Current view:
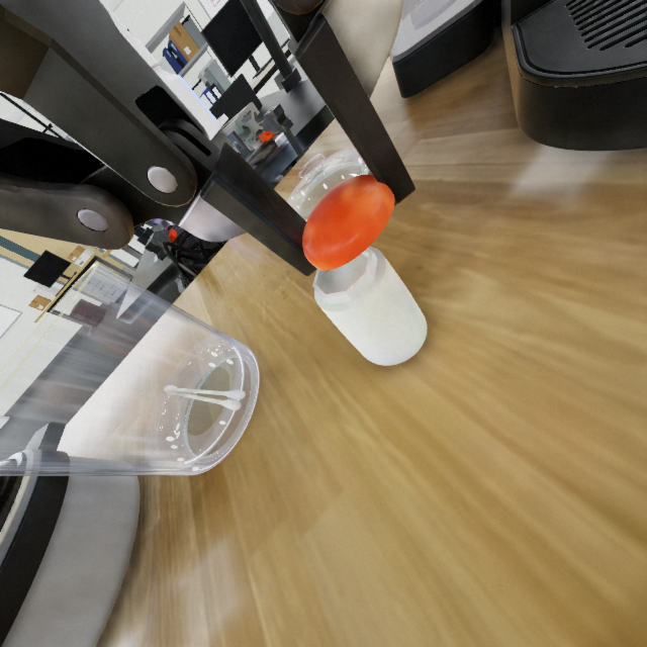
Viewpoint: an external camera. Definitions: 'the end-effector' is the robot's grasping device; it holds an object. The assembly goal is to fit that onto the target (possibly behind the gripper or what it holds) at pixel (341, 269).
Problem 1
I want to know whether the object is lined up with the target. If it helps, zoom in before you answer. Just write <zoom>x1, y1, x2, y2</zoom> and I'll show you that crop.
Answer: <zoom>250, 180, 450, 380</zoom>
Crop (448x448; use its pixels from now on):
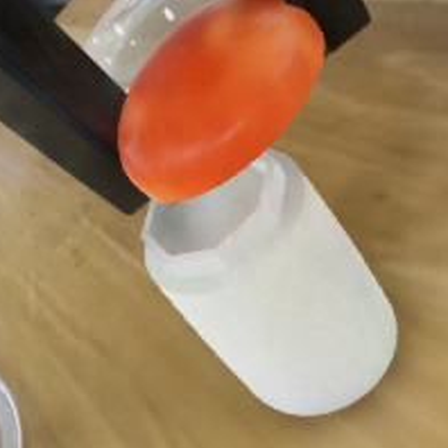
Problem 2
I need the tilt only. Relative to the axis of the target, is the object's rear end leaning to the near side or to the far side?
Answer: far side
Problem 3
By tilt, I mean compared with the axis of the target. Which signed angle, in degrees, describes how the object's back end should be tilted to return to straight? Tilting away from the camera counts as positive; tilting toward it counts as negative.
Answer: -6°
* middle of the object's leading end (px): (222, 111)
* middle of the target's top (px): (204, 200)
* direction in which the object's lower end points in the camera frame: [0.66, 0.47, 0.59]
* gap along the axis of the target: 11.4 mm
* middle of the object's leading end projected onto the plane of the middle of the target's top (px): (259, 170)
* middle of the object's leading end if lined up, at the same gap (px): (163, 147)
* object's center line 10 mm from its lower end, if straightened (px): (183, 48)
